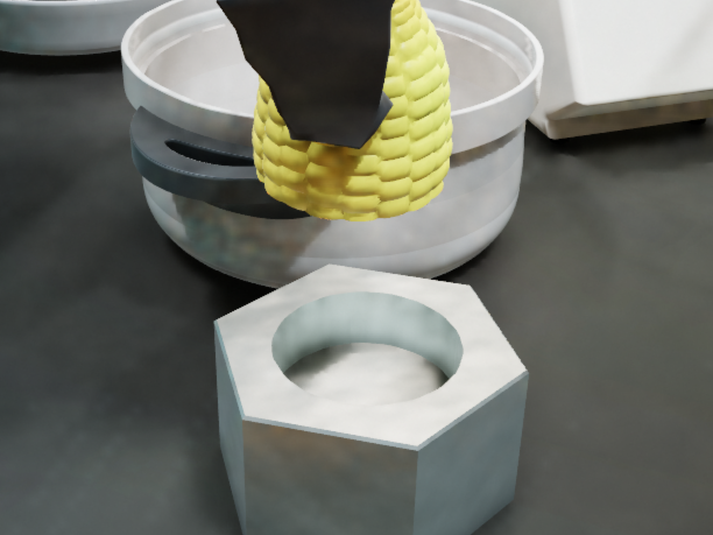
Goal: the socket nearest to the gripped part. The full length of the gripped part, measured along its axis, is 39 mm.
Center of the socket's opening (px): (368, 344)
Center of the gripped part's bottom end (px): (352, 168)
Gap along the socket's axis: 36.0 mm
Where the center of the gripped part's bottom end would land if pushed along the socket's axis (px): (349, 326)
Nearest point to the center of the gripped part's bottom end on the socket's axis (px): (373, 183)

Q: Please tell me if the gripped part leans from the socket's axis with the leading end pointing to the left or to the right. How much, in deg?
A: Left, 0.7°

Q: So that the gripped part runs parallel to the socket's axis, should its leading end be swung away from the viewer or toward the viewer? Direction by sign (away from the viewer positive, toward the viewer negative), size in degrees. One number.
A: -5.1

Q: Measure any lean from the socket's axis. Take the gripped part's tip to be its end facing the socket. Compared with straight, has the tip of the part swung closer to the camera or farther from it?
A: farther

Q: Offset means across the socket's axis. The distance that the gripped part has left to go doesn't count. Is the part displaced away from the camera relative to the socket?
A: Yes

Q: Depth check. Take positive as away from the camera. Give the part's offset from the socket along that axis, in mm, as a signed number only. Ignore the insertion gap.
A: +6.0
